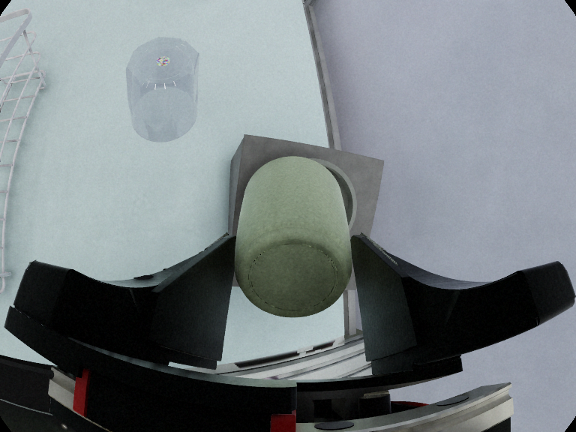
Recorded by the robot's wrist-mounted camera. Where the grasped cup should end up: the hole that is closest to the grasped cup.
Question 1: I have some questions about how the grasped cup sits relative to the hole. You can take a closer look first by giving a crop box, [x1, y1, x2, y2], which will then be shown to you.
[150, 70, 400, 320]
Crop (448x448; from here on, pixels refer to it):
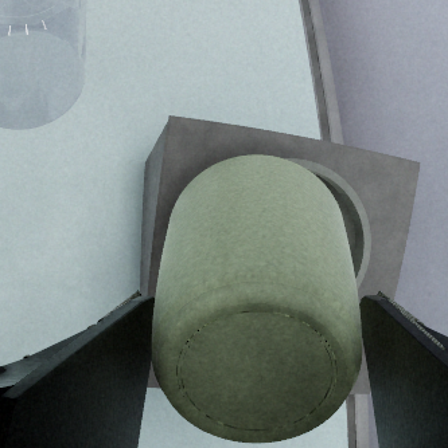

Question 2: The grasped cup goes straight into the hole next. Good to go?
Not yet. Swing the grasped cup's tail end 12° to the right and 11° toward the top of the picture, pivoting on its leading end. Shift the grasped cup 19 mm to the right and 7 mm toward the bottom of the picture. Then slide it straight in.
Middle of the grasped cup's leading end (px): (256, 242)
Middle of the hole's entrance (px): (288, 250)
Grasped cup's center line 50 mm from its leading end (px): (256, 295)
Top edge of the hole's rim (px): (290, 166)
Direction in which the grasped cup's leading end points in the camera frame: [0.02, -0.42, 0.91]
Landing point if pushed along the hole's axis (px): (251, 238)
